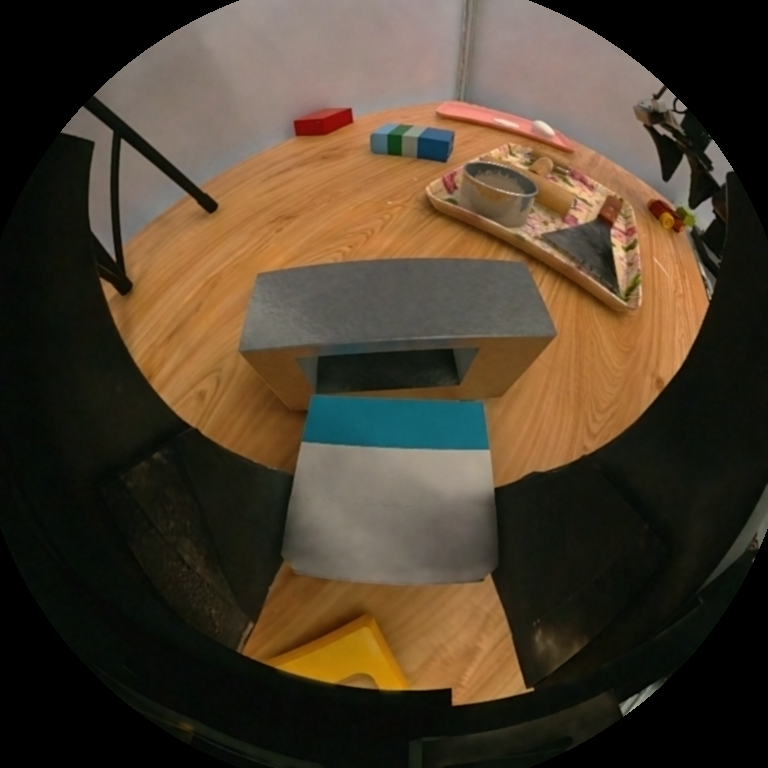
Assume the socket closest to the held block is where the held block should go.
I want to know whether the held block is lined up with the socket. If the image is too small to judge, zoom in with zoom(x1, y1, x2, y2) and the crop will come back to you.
zoom(210, 300, 550, 640)
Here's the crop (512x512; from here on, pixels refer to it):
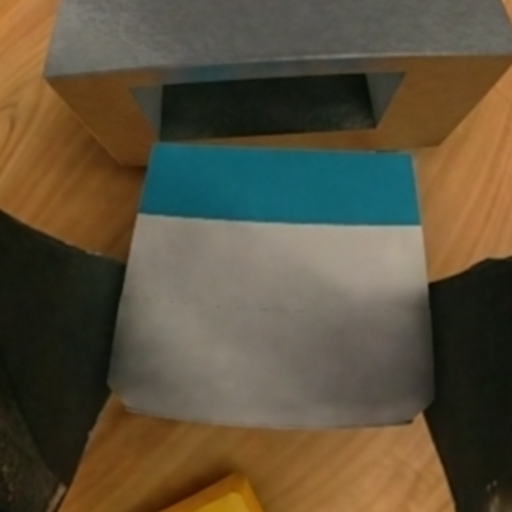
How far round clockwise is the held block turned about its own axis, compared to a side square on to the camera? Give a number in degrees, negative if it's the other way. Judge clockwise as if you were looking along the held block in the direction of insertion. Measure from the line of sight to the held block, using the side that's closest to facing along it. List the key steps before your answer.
Across its leading end, its midline runs from (165, 175) to (396, 184)
Square to the camera, that would run from (165, 175) to (396, 184)
So it's rolled about 0°
Answer: 0
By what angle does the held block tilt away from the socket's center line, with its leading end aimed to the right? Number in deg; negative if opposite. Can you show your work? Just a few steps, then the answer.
Leading end at (281, 181)
50 mm back along its center line: (271, 372)
If it were straight, that would be at (294, 370)
The difference has a component of 22.1 px to the left
At about 4.24 px/mm, that's 22.1 / 4.24 = 5.2 mm
Its rear end leans asin(5.2 / 50) = 6° that way, so its leading end points to the right
Answer: +6
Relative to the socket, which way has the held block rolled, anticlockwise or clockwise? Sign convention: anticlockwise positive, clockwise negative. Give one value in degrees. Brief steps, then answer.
Across its leading end, its midline runs from (165, 175) to (396, 184)
Matched to the socket, that would run from (165, 175) to (396, 184)
So it's rolled about 0°
Answer: 0
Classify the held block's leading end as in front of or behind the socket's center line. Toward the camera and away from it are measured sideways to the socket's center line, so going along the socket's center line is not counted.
behind
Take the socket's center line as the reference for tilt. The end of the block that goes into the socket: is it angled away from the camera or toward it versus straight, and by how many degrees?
Away from the camera, 12°
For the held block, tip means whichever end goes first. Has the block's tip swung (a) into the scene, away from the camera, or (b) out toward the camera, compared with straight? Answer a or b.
a
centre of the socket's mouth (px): (268, 110)
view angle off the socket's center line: 64 degrees
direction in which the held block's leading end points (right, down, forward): [0.06, -0.81, 0.59]
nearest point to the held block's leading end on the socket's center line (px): (272, 169)
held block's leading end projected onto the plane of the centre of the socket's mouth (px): (276, 126)
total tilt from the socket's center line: 14 degrees
